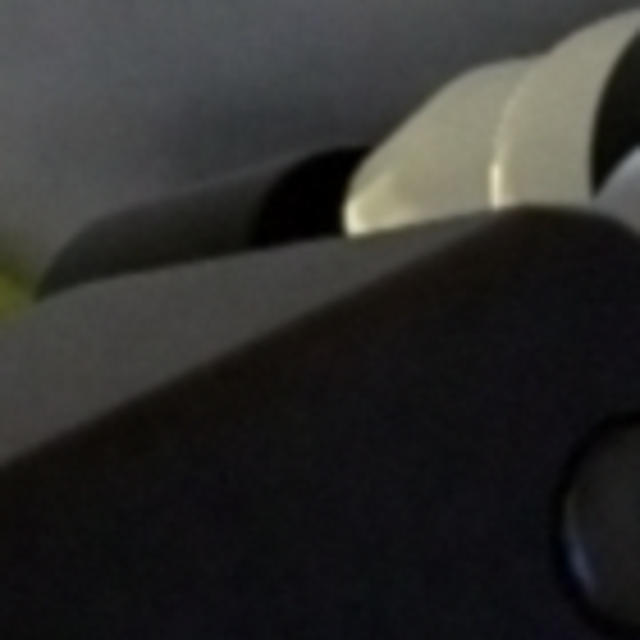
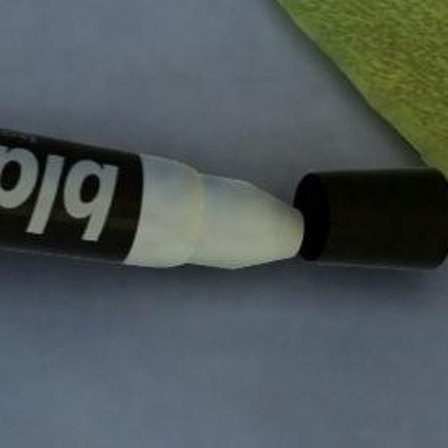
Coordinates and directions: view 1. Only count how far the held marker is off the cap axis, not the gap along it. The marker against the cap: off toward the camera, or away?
away

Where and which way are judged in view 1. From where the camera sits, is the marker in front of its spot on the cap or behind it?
behind

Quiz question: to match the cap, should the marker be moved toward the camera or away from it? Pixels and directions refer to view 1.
Toward it

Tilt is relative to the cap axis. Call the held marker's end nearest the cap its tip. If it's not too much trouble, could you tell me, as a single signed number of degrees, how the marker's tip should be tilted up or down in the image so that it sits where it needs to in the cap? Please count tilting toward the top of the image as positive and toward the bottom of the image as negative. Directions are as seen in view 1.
-8°

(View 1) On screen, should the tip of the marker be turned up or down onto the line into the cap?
down

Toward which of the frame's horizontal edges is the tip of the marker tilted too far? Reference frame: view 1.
Toward the top edge

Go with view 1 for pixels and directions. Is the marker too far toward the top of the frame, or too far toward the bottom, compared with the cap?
Too far toward the top

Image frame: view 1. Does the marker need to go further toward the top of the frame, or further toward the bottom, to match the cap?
Further toward the bottom
